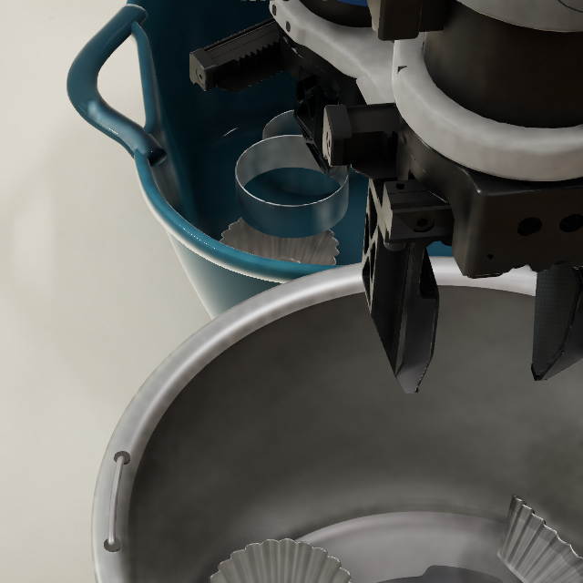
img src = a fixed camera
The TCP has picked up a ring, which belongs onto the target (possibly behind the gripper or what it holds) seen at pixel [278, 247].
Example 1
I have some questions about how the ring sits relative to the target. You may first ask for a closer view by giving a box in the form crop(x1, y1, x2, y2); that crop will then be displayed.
crop(170, 110, 450, 390)
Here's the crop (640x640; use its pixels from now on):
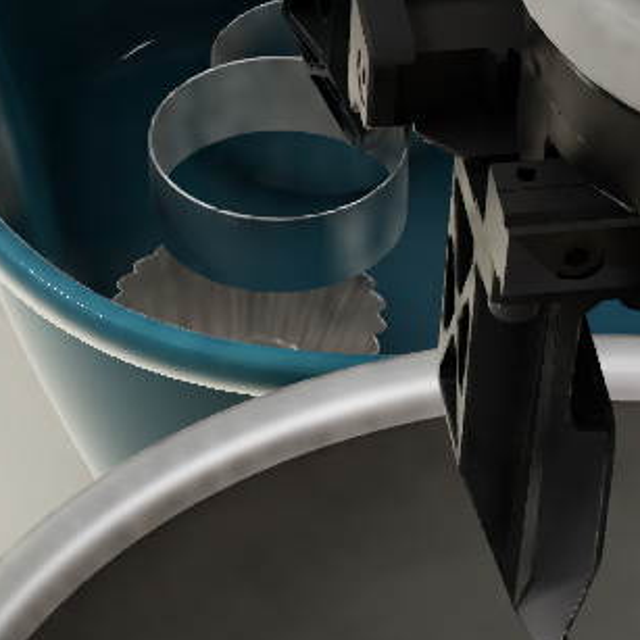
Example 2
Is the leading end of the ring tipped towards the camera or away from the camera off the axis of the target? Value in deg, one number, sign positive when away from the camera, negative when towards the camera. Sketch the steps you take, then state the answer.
Leading end at (279, 208)
10 mm back along its center line: (278, 166)
If it were straight, that would be at (279, 166)
The difference has a component of 0.4 px towards the camera
At about 3.42 px/mm, that's 0.4 / 3.42 = 0.1 mm
Its back end leans asin(0.1 / 10) = 1° that way, so its leading end points away from the camera
Final answer: 1
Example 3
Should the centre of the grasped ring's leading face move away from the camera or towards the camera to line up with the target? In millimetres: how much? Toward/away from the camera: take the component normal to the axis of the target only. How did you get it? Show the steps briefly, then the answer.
Leading end at (279, 208), target at (246, 314)
Gap along the axis ≈ 29.7 mm
Pushed straight on, it lands at (277, 329)
Its miss has a component of 15.2 px towards the camera
Scale that way ≈ 3.44 px/mm
Offset = 15.2 / 3.44 = 4.4 mm
Final answer: away, 4.4 mm
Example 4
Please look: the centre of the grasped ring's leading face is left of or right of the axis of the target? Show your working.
Leading end at (279, 208), target at (246, 314)
Gap along the axis ≈ 29.7 mm
Pushed straight on, it lands at (277, 329)
Its miss has a component of 31.3 px right
Scale that way ≈ 5.22 px/mm
Offset = 31.3 / 5.22 = 6.0 mm
Final answer: right
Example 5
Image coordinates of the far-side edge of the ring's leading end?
(279, 128)
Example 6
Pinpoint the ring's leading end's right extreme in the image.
(407, 208)
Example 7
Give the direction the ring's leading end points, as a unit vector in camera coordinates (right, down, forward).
[0.01, 0.73, 0.69]
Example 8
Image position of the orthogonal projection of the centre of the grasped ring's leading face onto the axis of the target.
(246, 193)
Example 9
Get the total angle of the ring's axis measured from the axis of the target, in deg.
1 degree
